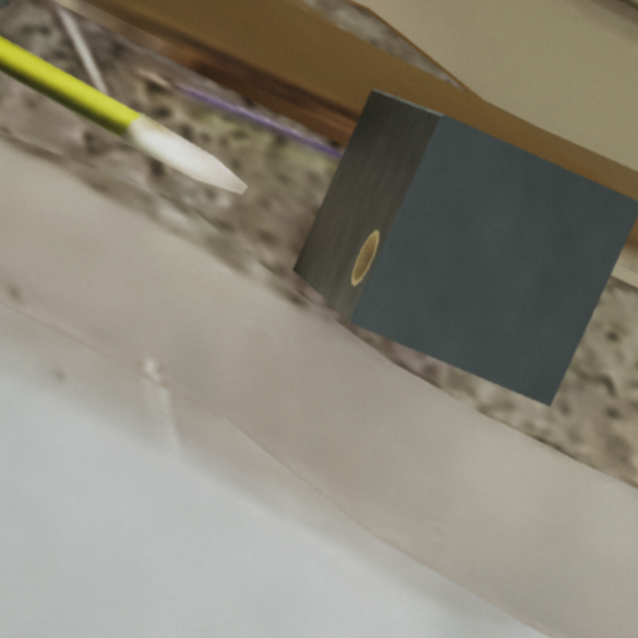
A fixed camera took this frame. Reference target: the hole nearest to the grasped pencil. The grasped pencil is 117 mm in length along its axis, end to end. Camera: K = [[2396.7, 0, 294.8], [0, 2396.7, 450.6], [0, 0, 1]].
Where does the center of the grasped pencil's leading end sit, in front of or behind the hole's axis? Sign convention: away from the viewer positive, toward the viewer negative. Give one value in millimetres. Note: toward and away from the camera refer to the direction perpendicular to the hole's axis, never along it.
-4
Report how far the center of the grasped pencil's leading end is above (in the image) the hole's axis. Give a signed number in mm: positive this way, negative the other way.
3
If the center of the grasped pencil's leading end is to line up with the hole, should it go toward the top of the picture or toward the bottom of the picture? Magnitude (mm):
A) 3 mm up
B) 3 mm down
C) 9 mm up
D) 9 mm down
B
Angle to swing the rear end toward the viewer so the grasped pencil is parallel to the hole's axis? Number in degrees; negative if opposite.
4
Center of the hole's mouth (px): (365, 257)
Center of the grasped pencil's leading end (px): (245, 190)
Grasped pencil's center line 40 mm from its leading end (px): (52, 82)
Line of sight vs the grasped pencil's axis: 84°
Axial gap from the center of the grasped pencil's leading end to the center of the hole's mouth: 27 mm
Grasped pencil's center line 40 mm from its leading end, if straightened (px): (43, 103)
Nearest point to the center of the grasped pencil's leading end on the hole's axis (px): (235, 202)
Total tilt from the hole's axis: 7°
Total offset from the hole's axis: 5 mm
